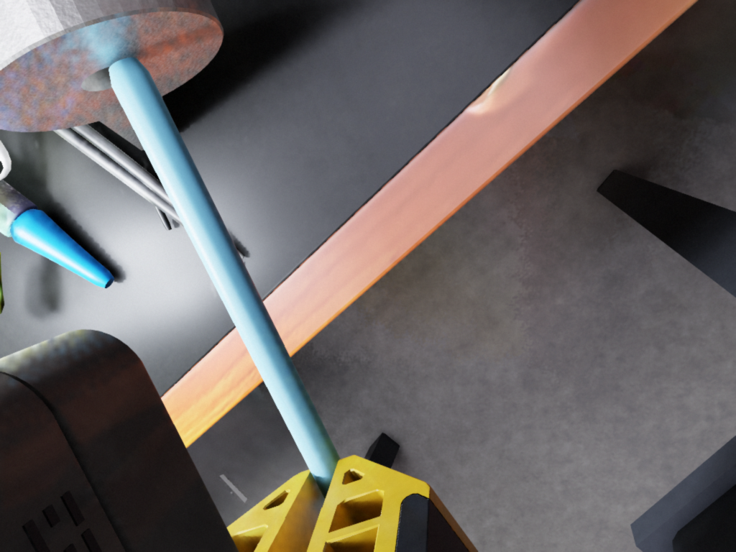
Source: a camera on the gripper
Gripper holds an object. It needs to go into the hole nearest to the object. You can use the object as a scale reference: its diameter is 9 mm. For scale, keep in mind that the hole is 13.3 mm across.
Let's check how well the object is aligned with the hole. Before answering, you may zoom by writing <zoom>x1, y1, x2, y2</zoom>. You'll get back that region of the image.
<zoom>30, 0, 240, 210</zoom>
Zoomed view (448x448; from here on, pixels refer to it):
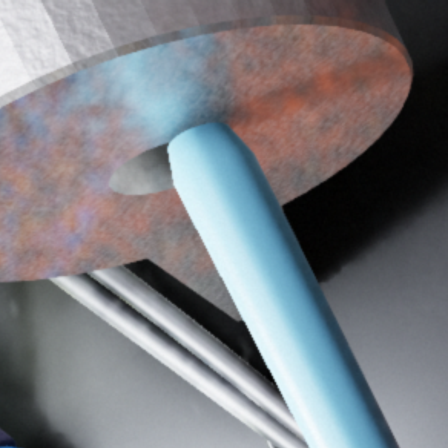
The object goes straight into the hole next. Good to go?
No. Move the object 4 mm to the left and 7 mm further from the camera. Then guide it straight in.
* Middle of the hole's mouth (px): (169, 166)
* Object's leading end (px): (199, 138)
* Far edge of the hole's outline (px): (179, 185)
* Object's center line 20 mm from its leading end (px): (285, 310)
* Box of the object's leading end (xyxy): [164, 120, 233, 156]
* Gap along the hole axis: 1 mm
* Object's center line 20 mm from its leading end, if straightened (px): (283, 311)
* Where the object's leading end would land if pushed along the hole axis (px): (195, 130)
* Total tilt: 1 deg
